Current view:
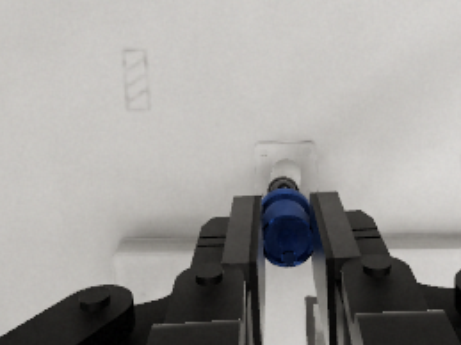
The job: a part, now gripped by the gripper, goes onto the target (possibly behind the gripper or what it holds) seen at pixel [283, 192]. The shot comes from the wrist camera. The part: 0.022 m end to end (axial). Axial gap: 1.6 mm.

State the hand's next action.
Tilt the part's rear end 5° left and 2° closer to the camera, pivoting on its leading end. Move the part 1.1 mm left and 4.8 mm closer to the camera. Then push it straight on.
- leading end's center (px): (284, 213)
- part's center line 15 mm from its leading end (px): (286, 242)
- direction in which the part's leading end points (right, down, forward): [-0.02, -0.17, 0.98]
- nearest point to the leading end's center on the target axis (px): (282, 195)
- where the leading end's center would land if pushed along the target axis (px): (284, 210)
